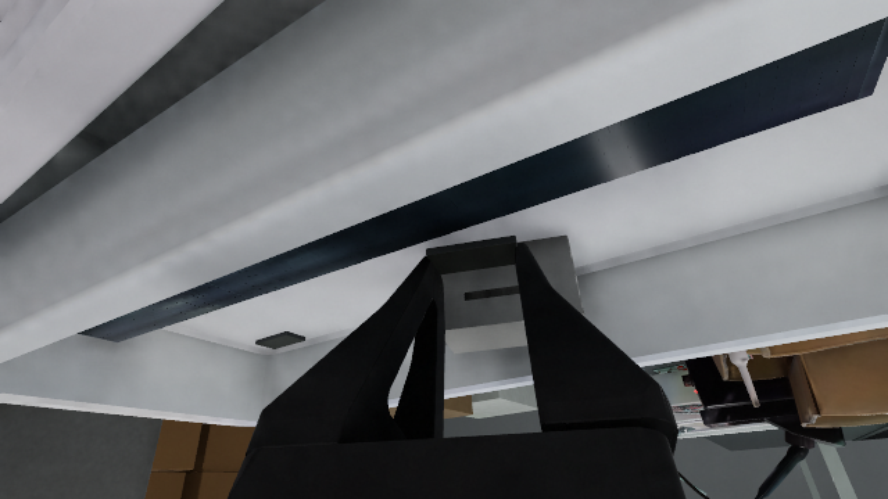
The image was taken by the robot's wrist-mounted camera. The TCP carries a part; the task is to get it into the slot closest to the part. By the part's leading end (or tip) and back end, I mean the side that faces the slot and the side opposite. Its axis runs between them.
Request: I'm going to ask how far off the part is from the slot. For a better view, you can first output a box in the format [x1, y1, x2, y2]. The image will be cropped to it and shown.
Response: [400, 220, 560, 380]
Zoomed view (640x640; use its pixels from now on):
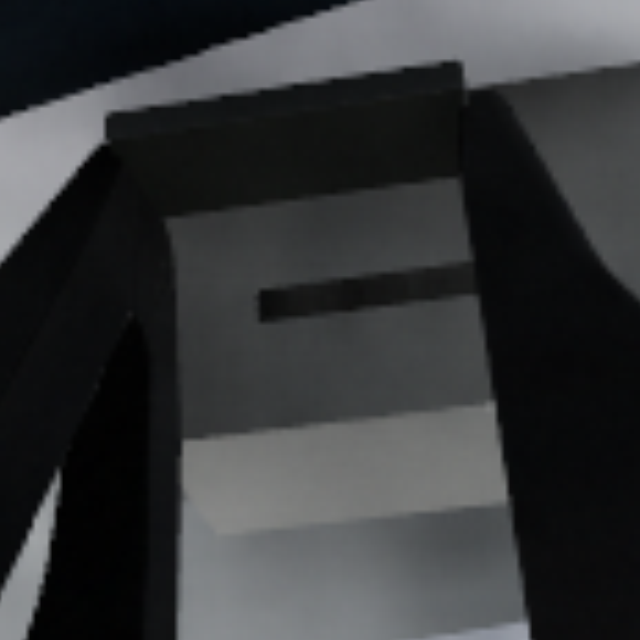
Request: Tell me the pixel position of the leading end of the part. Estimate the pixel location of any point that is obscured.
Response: x=313, y=184
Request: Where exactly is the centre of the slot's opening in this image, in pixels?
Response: x=399, y=287
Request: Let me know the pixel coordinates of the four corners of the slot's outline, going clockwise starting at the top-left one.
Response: x=255, y=290, x=542, y=251, x=548, y=284, x=258, y=323
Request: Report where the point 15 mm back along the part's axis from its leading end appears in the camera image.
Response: x=280, y=101
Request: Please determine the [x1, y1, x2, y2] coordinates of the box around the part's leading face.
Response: [151, 146, 482, 221]
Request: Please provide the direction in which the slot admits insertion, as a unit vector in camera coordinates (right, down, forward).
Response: [0.21, 0.46, 0.86]
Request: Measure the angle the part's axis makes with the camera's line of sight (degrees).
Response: 27 degrees
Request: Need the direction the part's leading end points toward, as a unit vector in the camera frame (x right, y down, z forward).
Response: [0.23, 0.46, 0.86]
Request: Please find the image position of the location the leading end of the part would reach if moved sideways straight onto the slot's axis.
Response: x=360, y=145
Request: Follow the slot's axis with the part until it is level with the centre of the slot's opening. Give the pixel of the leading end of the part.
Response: x=359, y=321
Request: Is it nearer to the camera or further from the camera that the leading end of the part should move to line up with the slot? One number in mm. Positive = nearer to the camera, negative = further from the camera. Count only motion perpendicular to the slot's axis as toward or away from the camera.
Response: -2.2
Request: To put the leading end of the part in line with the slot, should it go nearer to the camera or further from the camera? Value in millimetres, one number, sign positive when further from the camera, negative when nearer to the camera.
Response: 2.2
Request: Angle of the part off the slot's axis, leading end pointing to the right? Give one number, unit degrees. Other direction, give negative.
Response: 1
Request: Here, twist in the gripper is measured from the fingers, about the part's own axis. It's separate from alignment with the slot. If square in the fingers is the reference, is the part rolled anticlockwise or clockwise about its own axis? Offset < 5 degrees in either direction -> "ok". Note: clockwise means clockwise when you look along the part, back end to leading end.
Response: ok
